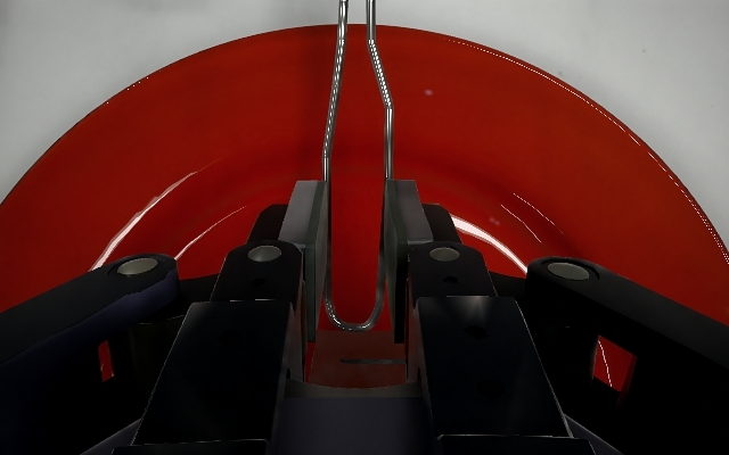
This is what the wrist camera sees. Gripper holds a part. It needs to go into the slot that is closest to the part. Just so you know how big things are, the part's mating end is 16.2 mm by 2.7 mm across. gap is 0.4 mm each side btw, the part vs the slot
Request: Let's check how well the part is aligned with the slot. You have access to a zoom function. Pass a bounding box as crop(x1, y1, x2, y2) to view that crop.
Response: crop(200, 95, 560, 455)
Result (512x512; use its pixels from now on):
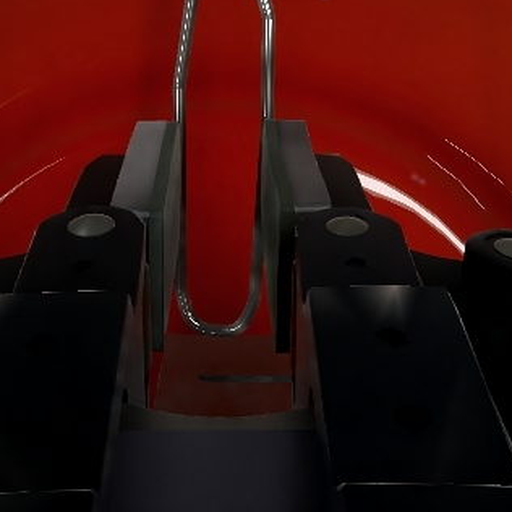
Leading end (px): (215, 336)
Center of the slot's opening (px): (247, 379)
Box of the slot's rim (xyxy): [198, 375, 297, 382]
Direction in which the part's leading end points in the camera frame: [-0.03, 0.96, 0.26]
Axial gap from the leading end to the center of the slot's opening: 5.2 mm
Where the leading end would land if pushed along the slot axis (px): (214, 364)

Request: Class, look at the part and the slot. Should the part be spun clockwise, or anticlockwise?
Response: anticlockwise

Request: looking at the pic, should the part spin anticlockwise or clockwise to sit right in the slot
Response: anticlockwise

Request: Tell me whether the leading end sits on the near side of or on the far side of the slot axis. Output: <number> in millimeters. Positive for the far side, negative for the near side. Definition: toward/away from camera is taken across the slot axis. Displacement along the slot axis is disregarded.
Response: 7.6

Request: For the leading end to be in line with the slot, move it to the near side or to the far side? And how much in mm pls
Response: Near side, 7.6 mm

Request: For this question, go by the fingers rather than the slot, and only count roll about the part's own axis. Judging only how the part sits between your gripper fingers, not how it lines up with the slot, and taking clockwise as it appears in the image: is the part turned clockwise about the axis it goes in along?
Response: Yes

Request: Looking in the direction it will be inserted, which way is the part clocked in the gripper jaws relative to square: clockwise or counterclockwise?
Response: Clockwise

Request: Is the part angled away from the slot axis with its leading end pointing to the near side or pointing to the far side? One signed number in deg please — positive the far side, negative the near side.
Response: 10

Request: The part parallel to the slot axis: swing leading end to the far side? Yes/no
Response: No
